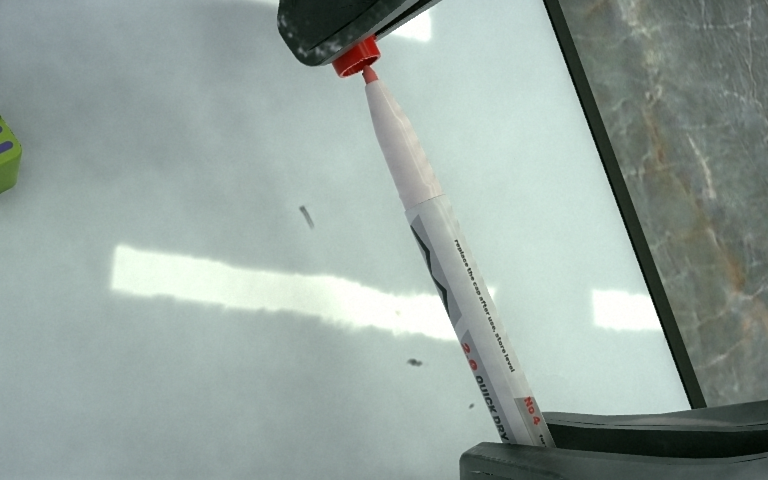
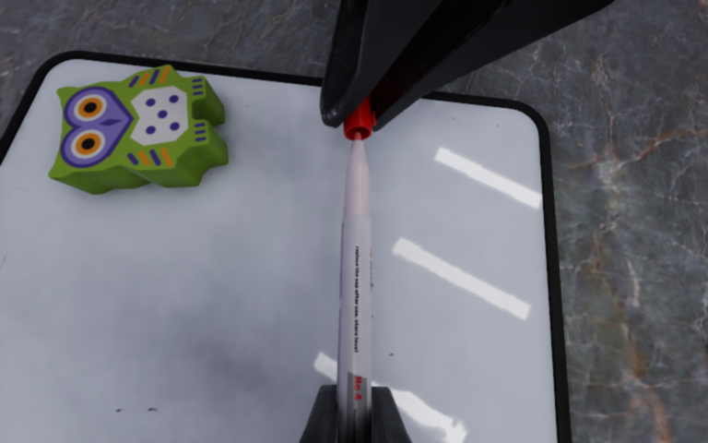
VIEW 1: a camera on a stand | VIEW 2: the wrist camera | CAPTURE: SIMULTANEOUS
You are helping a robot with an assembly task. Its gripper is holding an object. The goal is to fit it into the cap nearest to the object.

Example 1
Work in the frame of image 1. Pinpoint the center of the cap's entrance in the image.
(360, 66)
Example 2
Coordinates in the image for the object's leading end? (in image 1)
(365, 66)
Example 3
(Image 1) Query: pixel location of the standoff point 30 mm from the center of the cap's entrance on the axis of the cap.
(422, 187)
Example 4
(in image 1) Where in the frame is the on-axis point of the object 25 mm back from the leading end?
(410, 170)
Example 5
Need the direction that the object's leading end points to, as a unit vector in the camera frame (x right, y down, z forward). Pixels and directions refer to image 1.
[-0.39, -0.92, 0.06]
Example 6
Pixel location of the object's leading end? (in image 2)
(358, 132)
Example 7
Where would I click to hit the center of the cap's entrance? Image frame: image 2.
(358, 133)
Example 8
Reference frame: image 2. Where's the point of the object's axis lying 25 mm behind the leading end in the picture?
(357, 197)
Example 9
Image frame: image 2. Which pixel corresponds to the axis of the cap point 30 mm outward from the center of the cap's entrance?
(363, 210)
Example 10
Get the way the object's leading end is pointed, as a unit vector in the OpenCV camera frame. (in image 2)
[0.02, -0.97, 0.25]
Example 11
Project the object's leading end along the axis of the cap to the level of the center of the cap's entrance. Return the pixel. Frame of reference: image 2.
(357, 130)
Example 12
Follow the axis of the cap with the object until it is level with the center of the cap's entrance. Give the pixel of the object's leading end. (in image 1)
(363, 62)
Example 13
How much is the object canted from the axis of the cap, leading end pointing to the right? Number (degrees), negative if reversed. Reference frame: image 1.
4
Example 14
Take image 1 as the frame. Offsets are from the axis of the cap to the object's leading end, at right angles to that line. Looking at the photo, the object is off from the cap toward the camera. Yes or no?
Yes
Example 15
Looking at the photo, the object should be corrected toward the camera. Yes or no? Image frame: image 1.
No
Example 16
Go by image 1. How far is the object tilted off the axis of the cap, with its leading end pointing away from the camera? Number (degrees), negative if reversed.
3
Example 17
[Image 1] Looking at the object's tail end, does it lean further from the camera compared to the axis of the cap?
No
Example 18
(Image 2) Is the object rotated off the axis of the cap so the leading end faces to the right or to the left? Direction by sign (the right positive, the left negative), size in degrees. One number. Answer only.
5
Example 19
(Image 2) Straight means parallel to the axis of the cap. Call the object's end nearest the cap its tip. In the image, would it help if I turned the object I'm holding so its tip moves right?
No
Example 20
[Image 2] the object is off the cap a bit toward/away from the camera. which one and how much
toward, 2.2 mm
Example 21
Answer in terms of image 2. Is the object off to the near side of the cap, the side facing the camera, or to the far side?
near
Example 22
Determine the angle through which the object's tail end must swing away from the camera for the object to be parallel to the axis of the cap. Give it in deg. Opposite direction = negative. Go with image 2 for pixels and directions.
1
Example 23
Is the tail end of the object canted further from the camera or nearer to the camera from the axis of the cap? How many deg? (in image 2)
1° nearer
